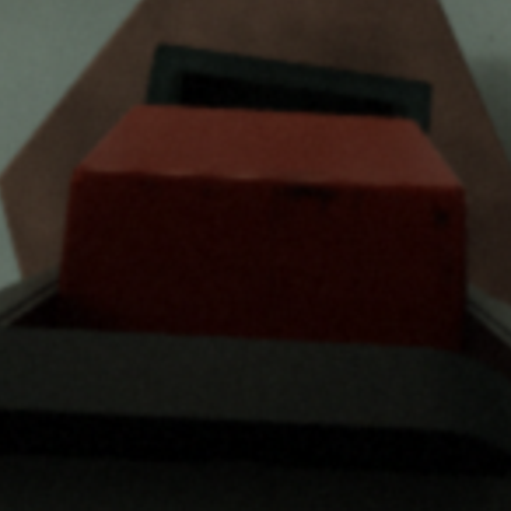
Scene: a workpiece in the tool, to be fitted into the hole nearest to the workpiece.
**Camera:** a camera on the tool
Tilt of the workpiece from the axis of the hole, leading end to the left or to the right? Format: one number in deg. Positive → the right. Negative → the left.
0.1
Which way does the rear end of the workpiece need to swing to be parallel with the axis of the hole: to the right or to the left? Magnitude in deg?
right, 0.1°
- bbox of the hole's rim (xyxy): [124, 69, 408, 389]
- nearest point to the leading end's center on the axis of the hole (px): [271, 256]
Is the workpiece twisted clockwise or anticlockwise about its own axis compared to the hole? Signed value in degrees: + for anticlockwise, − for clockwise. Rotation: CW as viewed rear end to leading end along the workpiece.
4.8
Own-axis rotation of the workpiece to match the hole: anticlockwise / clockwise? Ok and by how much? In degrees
clockwise, 4.8°
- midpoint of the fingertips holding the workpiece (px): [255, 289]
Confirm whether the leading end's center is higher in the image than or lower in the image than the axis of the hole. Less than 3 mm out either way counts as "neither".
neither
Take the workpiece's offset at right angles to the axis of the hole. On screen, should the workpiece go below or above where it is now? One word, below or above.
above
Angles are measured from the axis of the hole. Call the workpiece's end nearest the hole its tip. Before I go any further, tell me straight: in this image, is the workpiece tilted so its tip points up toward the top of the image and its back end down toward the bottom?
Yes
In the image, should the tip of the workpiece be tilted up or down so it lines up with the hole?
down
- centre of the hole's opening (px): [272, 221]
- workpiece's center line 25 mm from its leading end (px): [261, 331]
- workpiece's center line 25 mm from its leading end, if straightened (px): [262, 310]
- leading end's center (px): [264, 272]
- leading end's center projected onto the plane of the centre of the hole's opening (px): [267, 234]
